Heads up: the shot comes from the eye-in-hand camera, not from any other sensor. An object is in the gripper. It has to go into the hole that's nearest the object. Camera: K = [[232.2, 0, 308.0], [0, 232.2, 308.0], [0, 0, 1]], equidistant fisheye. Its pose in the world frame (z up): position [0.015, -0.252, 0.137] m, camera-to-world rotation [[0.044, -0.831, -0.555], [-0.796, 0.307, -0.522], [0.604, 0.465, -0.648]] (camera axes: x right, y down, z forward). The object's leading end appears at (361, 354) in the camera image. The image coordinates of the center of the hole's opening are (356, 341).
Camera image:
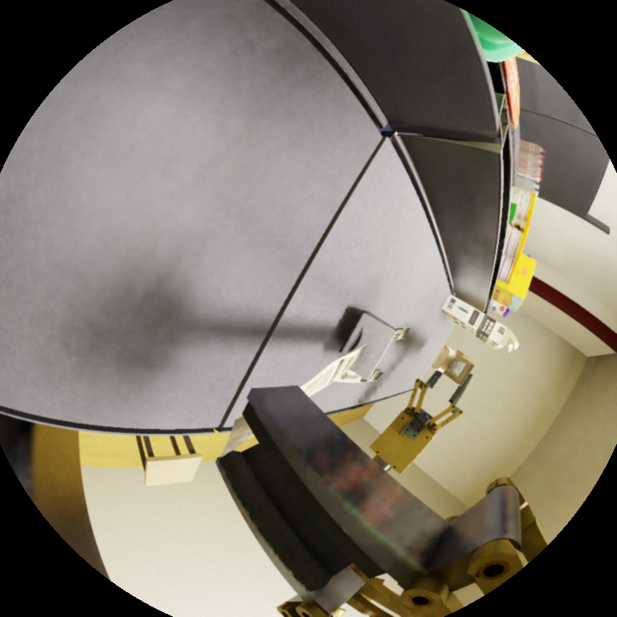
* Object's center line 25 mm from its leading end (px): (354, 359)
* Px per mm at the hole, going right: 0.9
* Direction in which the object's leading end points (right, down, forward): [0.47, -0.01, 0.88]
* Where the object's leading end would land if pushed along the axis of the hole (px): (362, 353)
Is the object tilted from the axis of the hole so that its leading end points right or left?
Right
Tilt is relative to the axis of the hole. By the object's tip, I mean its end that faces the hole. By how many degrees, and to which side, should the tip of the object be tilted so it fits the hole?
6° to the left
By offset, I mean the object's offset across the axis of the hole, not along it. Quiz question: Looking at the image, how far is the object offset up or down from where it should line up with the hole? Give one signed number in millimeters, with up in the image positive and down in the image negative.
-13 mm
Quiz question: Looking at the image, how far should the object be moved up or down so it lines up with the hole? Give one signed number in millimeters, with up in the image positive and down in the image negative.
+13 mm
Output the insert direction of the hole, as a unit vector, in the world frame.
[-0.54, -0.77, -0.35]
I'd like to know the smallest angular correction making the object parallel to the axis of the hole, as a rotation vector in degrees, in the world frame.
[4, 0, -6]
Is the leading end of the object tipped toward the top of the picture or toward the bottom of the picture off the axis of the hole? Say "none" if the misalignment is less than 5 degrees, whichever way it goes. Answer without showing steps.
none
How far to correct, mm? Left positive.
6 mm
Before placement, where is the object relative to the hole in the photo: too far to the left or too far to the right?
It's too far to the right.
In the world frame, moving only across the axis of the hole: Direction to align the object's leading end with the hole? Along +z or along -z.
-z
